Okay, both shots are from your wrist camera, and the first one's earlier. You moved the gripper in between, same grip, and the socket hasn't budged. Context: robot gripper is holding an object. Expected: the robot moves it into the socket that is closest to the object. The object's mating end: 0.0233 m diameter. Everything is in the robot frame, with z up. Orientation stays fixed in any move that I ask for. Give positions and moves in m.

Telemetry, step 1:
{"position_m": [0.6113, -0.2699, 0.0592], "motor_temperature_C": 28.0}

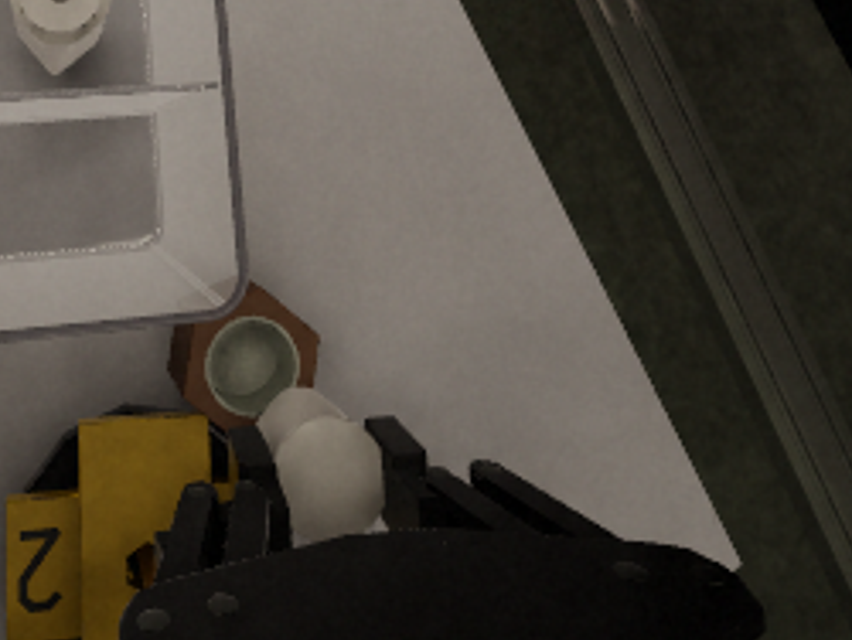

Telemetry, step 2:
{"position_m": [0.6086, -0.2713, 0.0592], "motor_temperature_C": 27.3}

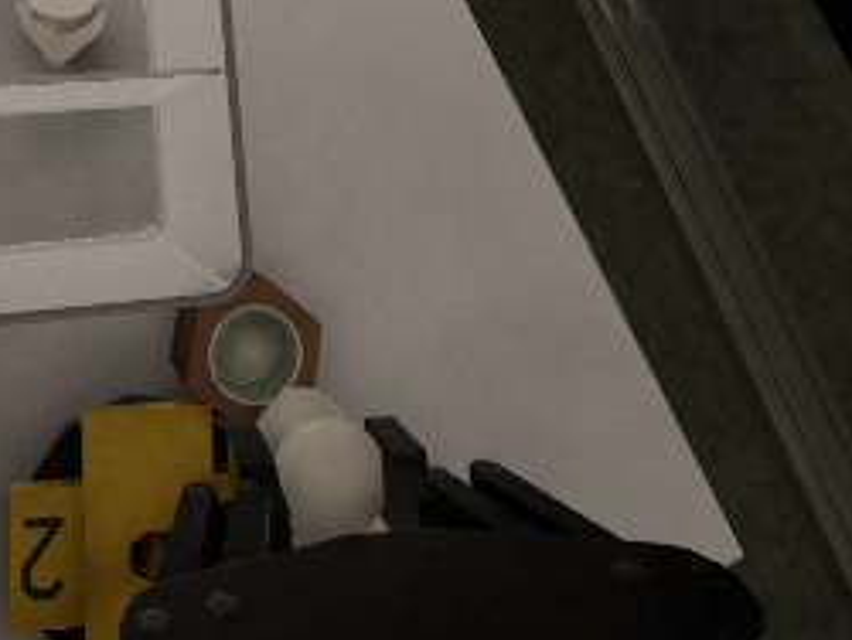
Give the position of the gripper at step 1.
[0.6113, -0.2699, 0.0592]
